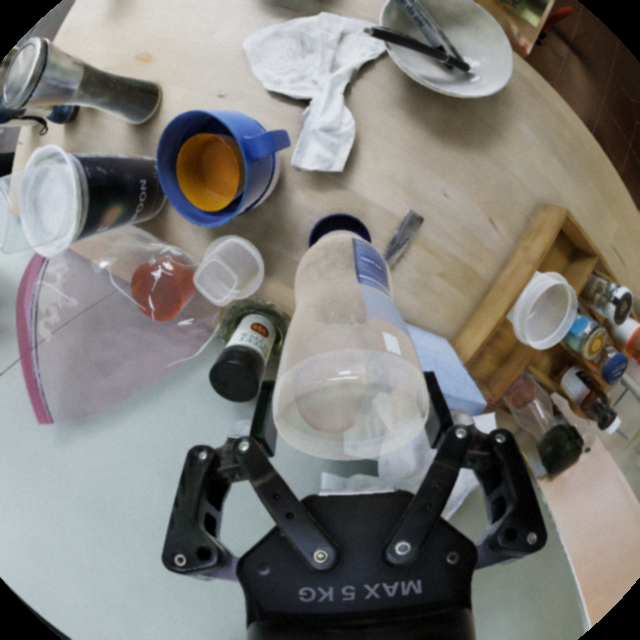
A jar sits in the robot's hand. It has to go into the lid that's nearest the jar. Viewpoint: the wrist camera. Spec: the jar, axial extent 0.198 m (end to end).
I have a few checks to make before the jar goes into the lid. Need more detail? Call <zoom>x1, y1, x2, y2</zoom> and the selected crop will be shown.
<zoom>160, 190, 450, 480</zoom>
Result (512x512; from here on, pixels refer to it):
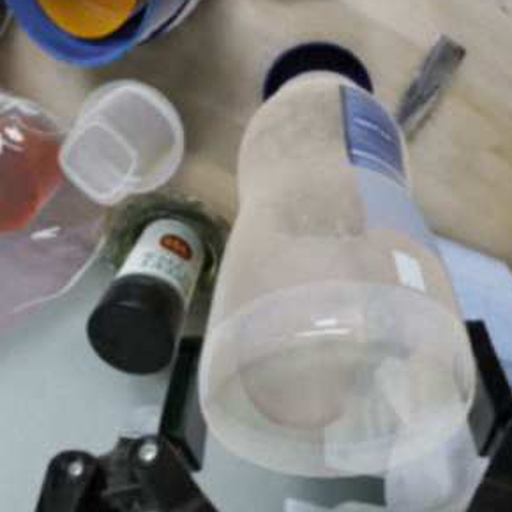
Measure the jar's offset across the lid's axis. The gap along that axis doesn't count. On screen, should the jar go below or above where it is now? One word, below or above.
above
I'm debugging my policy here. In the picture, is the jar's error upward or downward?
Downward
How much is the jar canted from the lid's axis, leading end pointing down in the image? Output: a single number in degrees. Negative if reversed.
-11.7
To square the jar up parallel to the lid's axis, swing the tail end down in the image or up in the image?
up
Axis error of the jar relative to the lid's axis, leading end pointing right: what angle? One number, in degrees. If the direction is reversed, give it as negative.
-0.9
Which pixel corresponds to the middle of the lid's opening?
(317, 96)
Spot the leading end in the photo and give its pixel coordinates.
(319, 119)
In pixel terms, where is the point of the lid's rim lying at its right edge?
(370, 98)
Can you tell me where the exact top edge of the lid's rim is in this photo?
(318, 44)
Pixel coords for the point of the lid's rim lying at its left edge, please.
(265, 96)
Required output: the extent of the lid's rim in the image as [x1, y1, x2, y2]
[265, 44, 369, 146]
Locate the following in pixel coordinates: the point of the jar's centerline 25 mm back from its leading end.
(321, 138)
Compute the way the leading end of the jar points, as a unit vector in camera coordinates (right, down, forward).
[0.03, -0.61, 0.79]
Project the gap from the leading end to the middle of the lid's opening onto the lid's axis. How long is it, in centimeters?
Hard to tell when looking along the axis: probably 0.00 to 1.60 cm. A look from the side would settle it.
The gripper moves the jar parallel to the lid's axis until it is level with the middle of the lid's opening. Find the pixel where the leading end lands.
(319, 116)
